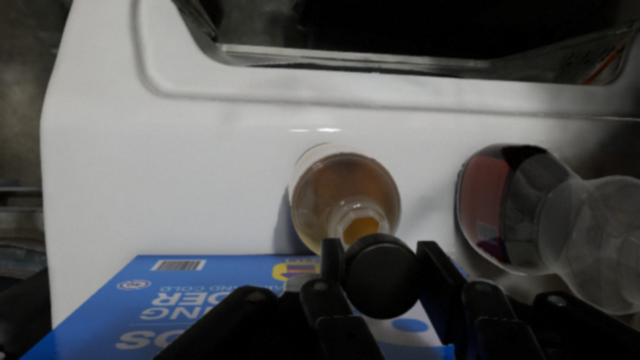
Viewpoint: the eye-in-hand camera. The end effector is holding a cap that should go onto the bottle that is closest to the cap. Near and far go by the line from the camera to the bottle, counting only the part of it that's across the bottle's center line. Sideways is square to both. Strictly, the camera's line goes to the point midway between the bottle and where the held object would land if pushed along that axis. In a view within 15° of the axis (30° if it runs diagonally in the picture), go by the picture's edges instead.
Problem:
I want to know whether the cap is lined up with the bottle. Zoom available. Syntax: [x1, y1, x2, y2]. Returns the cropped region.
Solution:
[300, 190, 440, 330]
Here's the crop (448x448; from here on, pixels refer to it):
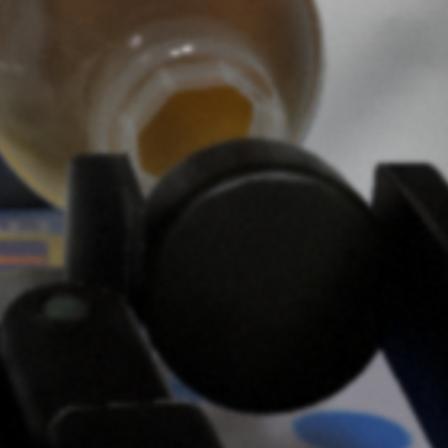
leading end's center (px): (250, 259)
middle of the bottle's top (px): (209, 156)
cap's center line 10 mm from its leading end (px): (265, 283)
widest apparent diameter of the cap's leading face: 247 px
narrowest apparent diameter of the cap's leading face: 240 px
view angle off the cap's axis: 19°
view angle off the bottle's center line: 19°
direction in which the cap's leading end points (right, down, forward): [-0.04, -0.07, 1.00]
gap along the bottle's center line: 32.1 mm
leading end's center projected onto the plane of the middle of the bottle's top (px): (205, 179)

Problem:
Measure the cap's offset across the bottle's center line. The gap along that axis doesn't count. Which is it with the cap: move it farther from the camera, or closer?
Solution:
Move it closer to the camera, 2.7 mm.

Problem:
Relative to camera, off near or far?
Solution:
Far

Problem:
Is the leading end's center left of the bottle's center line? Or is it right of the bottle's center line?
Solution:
left

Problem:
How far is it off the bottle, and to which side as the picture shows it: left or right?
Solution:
2.1 mm to the left

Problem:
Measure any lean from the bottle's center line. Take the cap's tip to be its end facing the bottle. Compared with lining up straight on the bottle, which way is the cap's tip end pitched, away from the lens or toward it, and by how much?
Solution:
Away from the lens, 5°
